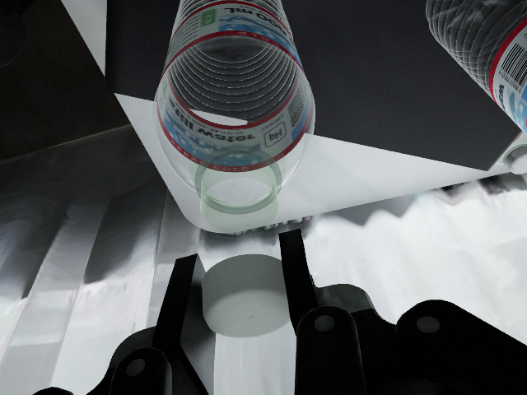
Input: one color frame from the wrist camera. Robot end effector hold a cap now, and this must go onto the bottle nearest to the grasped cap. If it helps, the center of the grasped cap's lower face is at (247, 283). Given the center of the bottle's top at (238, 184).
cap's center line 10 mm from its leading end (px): (250, 312)
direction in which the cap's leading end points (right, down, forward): [-0.13, -0.68, 0.73]
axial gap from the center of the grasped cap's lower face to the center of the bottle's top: 26.8 mm
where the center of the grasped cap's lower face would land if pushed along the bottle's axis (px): (244, 219)
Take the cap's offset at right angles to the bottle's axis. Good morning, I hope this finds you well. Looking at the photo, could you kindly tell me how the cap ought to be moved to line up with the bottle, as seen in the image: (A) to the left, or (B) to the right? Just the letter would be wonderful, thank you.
A
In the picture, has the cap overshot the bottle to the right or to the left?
It has overshot to the right.
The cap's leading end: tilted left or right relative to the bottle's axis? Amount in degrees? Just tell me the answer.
left, 3°
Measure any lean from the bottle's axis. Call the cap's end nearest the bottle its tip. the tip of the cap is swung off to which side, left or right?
left
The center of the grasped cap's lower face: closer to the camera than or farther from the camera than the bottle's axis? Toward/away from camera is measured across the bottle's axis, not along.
farther
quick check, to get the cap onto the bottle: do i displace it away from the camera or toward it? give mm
toward the camera, 16.5 mm
